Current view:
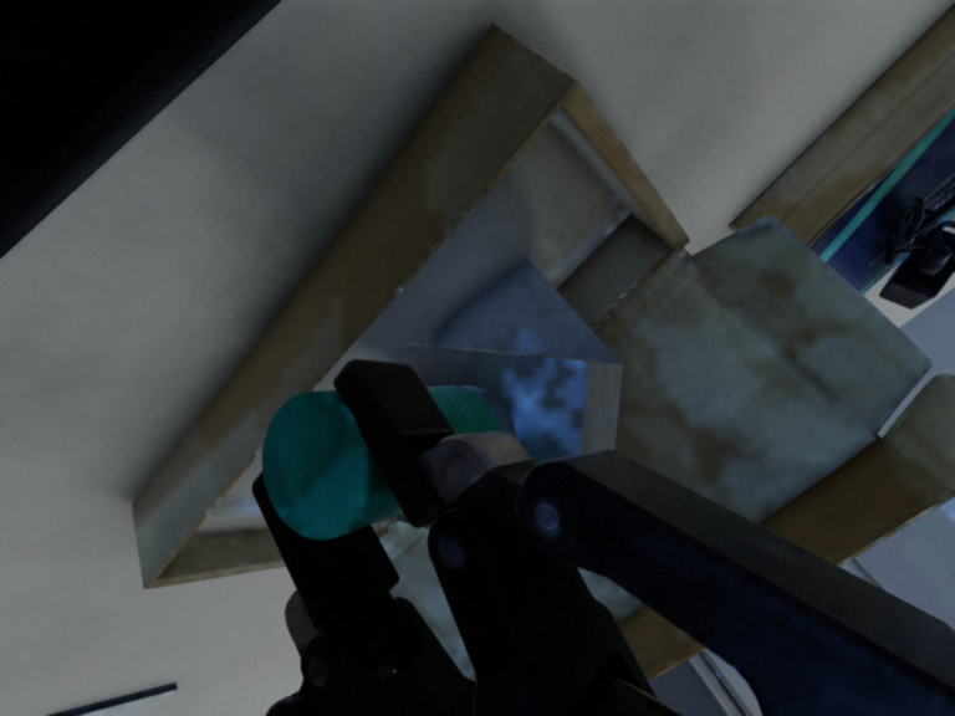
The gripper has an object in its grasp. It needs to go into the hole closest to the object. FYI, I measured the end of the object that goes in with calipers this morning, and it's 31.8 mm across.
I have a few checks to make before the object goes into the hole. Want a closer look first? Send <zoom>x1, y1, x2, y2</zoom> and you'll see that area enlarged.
<zoom>230, 290, 580, 640</zoom>
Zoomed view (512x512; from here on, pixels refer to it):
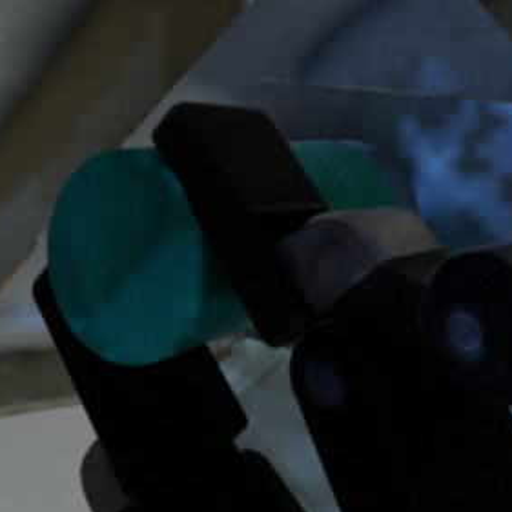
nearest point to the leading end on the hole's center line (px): (333, 216)
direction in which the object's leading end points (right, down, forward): [0.47, 0.02, 0.88]
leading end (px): (331, 213)
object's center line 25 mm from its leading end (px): (261, 228)
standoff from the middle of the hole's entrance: 8 mm
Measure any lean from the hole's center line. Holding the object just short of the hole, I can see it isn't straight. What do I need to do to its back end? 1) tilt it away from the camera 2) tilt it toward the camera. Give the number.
2
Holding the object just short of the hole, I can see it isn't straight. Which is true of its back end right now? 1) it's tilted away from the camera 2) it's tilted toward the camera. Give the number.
1
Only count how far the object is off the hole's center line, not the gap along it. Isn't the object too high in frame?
Yes
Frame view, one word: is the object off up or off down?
up
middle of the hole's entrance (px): (349, 213)
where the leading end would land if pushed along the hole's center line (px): (347, 210)
